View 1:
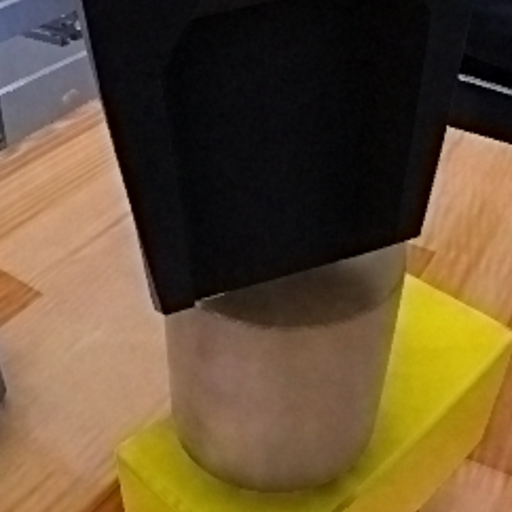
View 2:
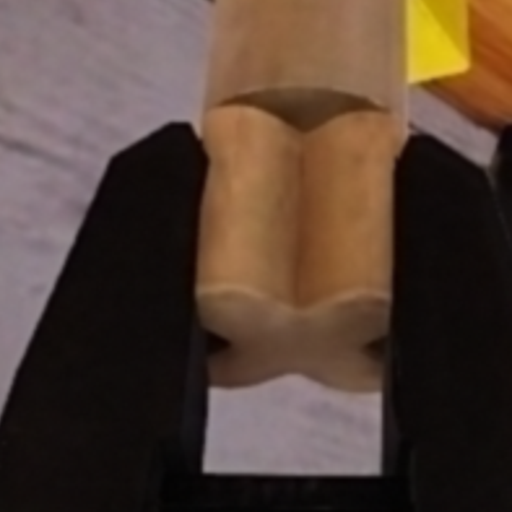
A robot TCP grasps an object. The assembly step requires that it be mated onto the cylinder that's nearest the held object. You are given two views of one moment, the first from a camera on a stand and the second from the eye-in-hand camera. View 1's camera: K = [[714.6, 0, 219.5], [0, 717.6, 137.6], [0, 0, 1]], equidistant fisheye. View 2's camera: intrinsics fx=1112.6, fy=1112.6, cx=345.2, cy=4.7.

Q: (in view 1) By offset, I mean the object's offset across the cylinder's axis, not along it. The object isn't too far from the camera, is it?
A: No, it isn't.
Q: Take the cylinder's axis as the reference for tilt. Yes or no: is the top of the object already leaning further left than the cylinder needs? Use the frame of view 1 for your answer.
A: yes
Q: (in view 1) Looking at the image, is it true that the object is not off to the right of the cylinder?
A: Yes
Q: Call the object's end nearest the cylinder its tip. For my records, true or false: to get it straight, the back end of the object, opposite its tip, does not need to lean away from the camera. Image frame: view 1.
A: False
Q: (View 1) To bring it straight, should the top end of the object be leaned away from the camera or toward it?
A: Lean it 2 degrees away from the camera.
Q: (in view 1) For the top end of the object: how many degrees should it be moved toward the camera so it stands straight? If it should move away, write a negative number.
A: -2°
